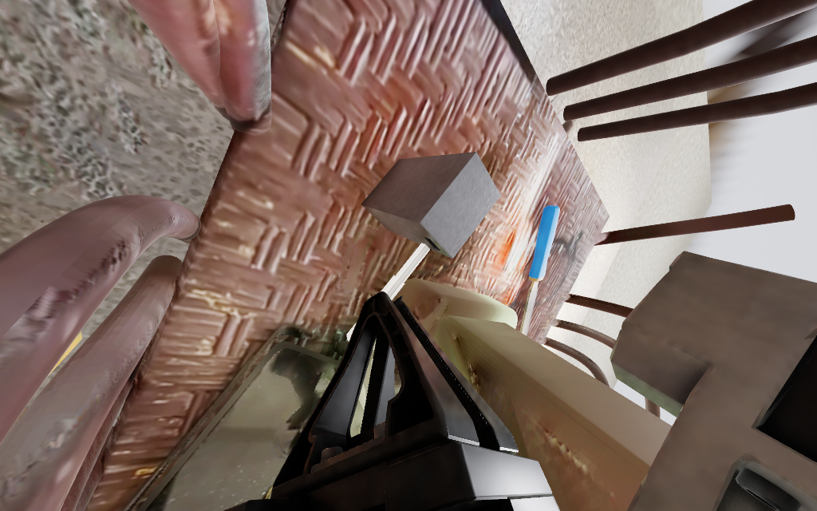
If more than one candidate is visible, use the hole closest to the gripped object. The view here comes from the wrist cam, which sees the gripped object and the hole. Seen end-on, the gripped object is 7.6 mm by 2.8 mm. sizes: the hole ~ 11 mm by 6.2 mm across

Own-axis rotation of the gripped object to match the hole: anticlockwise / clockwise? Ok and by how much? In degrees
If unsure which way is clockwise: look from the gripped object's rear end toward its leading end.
Can't tell exactly from this view: somewhere between 20° clockwise and 15° anticlockwise. I'd look again from closer, or from another side.
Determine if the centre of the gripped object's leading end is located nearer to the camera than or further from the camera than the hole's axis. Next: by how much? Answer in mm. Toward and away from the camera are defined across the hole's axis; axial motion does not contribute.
Unclear from this view: probably between 3 mm further and 14 mm further. A closer look or another angle would help.
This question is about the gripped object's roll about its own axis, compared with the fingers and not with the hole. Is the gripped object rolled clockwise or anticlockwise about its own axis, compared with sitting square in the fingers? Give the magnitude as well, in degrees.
Hard to tell from this view: probably between 28° clockwise and 7° anticlockwise. A closer look or another angle would help.
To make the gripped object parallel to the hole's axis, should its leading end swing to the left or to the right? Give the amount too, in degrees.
0°
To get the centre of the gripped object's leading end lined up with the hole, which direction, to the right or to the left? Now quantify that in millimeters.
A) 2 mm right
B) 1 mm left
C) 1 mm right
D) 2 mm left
A
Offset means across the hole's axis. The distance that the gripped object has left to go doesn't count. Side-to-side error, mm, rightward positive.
-2 mm
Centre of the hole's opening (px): (432, 243)
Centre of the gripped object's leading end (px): (426, 245)
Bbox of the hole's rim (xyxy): [423, 236, 441, 251]
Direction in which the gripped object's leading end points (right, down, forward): [0.62, -0.78, 0.10]
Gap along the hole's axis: 2 mm
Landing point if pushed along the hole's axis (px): (428, 243)
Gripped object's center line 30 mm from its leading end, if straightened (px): (392, 288)
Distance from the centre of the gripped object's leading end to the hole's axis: 6 mm
